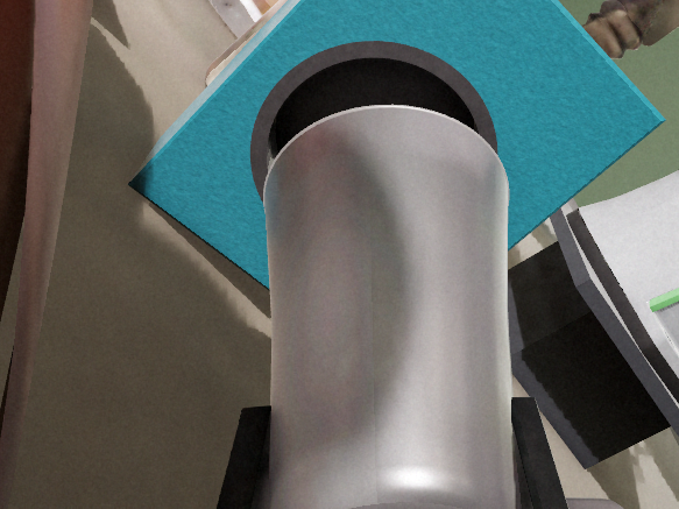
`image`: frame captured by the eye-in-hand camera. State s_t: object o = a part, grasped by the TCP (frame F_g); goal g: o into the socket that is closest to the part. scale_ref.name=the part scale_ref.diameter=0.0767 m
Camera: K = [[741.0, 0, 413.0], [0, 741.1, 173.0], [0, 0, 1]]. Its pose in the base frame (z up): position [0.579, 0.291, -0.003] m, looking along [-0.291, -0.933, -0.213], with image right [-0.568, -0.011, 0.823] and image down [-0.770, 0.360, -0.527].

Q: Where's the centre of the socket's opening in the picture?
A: (374, 161)
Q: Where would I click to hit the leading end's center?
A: (387, 203)
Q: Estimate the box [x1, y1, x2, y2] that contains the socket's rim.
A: [267, 57, 481, 253]
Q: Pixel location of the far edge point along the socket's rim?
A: (375, 253)
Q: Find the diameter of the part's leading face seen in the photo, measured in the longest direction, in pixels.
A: 246 px
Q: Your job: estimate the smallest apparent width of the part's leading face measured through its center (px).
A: 180 px
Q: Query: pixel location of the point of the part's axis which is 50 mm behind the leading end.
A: (390, 333)
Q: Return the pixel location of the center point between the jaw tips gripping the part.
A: (390, 424)
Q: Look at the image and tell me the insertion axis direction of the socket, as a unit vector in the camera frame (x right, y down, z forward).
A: [-0.04, -0.43, 0.90]
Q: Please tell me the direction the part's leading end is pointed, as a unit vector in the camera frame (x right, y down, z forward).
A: [-0.05, -0.65, 0.76]
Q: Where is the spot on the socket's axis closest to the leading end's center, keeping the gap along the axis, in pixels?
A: (374, 213)
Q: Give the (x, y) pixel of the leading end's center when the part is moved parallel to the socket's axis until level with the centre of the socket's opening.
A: (386, 153)
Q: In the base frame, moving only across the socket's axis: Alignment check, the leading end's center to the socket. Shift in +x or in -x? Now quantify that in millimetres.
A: -x, 0.4 mm
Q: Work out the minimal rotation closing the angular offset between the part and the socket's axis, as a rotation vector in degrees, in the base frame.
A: [8, 1, -13]
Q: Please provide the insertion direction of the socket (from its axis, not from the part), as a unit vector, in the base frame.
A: [0.09, -1.00, 0.00]
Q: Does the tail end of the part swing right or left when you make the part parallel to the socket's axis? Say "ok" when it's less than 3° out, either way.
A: ok
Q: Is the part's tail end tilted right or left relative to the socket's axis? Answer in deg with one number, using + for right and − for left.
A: 1
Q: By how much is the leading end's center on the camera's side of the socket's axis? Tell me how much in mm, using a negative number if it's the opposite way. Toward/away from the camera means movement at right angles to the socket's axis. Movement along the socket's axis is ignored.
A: 3.4
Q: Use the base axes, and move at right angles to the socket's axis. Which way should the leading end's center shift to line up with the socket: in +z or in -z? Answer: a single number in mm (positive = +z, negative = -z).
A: -5.3
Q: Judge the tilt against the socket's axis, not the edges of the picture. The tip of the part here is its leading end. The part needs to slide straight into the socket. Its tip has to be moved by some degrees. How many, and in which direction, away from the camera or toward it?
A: 15 degrees, away from the camera.
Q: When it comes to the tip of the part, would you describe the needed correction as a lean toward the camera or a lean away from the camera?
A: Away
